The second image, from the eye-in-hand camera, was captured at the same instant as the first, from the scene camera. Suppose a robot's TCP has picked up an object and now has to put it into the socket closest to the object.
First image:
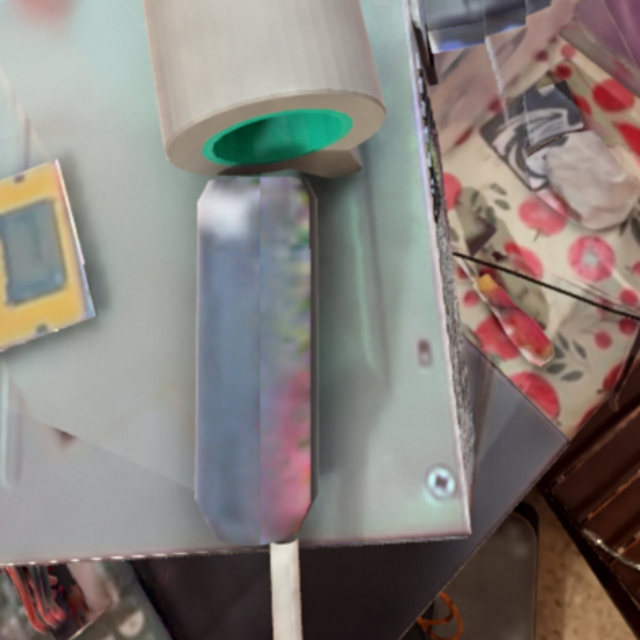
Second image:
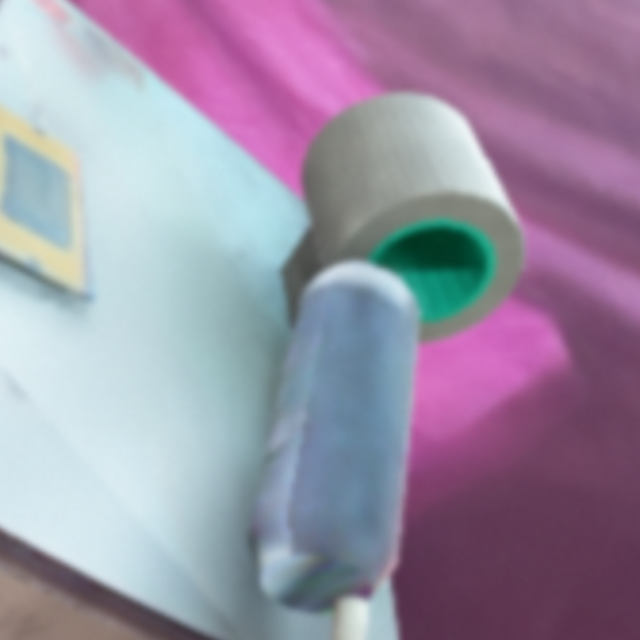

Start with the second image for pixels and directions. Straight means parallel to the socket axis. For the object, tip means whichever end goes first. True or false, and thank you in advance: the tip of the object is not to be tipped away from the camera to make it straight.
True

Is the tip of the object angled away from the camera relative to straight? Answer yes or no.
yes

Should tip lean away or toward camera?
toward

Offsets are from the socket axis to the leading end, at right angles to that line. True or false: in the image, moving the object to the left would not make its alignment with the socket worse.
False

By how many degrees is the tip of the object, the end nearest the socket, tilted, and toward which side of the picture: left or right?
14.4° to the right
